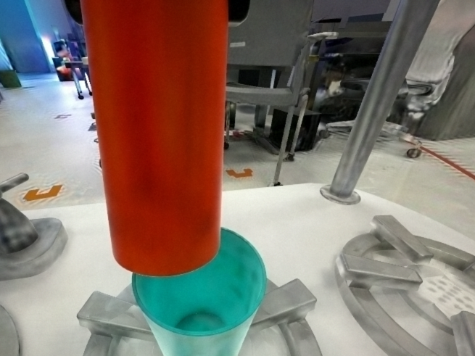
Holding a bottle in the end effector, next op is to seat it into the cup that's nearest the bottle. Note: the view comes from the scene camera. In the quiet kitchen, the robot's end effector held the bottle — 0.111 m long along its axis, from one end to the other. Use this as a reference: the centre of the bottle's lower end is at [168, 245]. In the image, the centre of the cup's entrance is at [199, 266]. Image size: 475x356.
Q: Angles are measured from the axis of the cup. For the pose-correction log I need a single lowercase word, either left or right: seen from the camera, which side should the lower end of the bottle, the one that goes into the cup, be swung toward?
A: right
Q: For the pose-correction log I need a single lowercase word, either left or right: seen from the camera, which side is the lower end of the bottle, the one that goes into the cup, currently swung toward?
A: left
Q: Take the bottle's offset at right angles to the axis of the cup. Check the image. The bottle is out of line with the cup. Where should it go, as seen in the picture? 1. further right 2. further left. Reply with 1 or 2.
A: 1
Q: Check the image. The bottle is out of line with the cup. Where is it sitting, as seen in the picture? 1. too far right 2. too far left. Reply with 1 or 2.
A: 2
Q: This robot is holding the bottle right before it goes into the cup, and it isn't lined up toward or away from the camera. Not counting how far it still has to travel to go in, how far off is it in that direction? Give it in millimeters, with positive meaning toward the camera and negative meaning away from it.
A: -2.4 mm
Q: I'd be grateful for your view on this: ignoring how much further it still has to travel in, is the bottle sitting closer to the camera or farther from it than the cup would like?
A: farther
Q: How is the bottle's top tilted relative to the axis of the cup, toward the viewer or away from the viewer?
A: Away
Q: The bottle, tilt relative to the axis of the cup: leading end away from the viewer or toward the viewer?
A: Toward
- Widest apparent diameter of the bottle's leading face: 106 px
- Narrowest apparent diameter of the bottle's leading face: 55 px
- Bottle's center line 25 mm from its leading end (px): [164, 174]
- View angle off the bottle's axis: 60°
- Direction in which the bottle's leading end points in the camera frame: [-0.02, 0.93, 0.36]
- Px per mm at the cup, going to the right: 2.7
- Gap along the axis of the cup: 9.7 mm
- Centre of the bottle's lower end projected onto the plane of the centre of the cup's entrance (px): [170, 264]
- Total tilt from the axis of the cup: 15°
